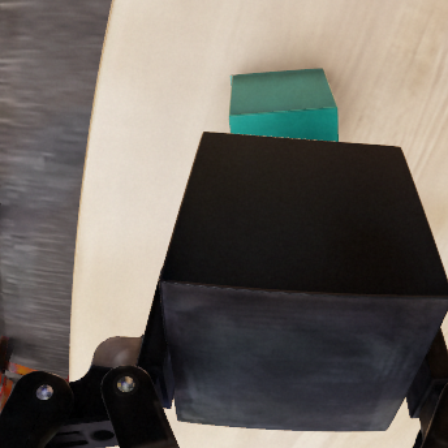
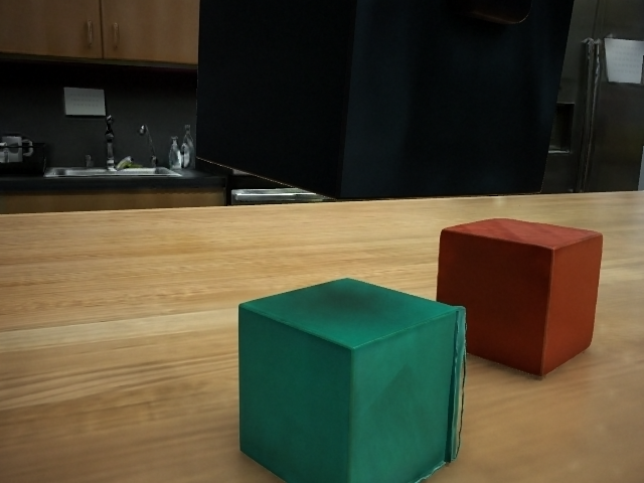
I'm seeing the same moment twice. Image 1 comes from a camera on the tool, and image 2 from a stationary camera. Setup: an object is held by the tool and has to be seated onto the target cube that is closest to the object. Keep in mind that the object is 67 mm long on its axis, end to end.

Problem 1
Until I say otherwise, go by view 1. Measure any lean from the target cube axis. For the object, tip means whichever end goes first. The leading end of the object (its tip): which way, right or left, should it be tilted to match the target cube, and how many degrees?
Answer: Left, 4°

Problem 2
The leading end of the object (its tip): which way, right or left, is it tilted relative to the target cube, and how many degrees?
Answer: Right, 4°

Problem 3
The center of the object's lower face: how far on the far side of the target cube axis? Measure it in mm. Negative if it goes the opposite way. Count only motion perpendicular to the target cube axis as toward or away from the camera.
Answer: 2

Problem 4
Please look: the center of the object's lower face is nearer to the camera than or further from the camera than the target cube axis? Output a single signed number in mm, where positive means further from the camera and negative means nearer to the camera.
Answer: 2

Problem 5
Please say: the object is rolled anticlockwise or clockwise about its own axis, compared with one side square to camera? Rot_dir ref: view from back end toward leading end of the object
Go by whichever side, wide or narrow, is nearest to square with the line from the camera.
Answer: Clockwise

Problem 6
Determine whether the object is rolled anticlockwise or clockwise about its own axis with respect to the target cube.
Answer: Clockwise

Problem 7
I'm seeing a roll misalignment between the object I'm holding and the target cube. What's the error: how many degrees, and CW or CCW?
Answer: 8° CW

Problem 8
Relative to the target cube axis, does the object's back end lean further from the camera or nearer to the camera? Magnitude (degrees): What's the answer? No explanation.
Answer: Further, 1°

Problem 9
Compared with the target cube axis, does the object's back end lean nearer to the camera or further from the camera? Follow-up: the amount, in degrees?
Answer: Further, 1°
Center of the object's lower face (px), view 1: (293, 217)
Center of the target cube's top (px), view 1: (286, 160)
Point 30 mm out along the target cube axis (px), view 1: (291, 202)
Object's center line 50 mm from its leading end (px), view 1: (294, 326)
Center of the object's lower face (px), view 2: (361, 175)
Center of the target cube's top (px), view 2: (351, 304)
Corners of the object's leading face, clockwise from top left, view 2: (194, 158), (374, 160), (542, 193), (336, 201)
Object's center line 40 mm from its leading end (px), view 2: (376, 16)
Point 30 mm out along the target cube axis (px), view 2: (354, 196)
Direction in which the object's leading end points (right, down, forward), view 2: [-0.08, 0.97, 0.23]
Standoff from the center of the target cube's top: 35 mm
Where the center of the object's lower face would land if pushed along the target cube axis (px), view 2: (357, 303)
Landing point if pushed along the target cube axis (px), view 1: (287, 165)
